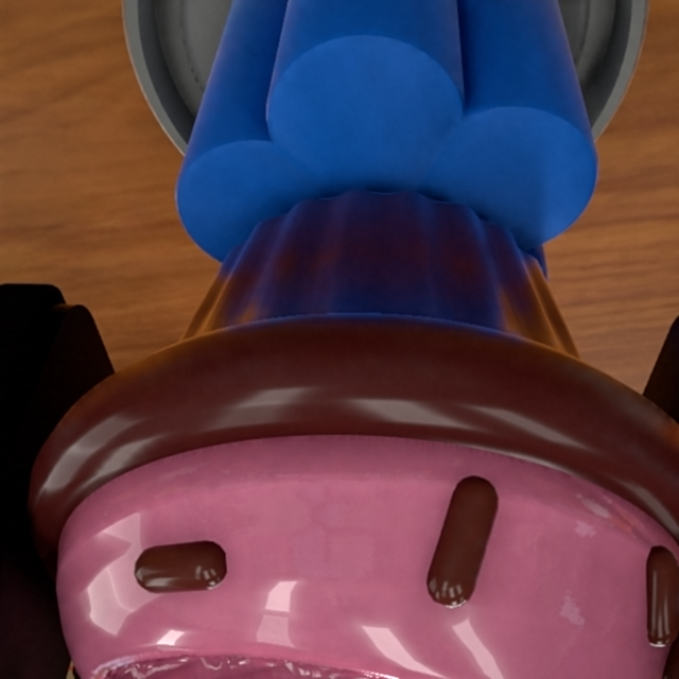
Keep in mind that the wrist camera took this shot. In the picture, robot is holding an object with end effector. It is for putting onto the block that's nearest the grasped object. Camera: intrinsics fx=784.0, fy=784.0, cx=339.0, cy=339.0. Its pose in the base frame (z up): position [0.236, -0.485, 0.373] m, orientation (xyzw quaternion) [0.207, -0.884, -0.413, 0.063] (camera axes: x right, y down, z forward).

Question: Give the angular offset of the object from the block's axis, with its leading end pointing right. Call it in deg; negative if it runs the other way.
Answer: 0
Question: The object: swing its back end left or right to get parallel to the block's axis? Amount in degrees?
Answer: 0°
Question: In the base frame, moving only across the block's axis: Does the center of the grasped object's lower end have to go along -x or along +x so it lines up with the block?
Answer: +x
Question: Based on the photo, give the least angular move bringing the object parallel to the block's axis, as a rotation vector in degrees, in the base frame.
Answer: [0, 0, 0]
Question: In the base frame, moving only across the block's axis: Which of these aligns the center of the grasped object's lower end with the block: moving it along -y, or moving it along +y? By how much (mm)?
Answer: -y, 8.5 mm
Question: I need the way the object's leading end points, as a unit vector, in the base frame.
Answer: [-0.01, 0.00, -1.00]
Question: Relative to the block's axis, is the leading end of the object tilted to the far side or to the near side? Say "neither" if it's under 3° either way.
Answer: neither
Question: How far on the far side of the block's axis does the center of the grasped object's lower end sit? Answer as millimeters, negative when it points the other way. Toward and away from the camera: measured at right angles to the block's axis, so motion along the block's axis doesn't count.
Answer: 9.4
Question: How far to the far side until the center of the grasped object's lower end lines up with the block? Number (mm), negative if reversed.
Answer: -9.4
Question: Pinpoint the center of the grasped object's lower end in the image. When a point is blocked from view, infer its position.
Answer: (379, 315)
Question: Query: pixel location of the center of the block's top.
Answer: (383, 232)
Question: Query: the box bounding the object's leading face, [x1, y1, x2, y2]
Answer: [214, 182, 549, 412]
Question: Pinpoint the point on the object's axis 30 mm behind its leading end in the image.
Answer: (366, 609)
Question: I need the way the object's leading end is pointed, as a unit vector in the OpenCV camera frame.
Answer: [0.07, -0.76, 0.65]
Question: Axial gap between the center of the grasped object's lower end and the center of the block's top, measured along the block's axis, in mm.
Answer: 1.9 mm
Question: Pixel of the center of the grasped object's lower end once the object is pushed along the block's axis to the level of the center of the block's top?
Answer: (380, 301)
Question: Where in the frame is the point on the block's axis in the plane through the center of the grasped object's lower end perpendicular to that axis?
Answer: (383, 246)
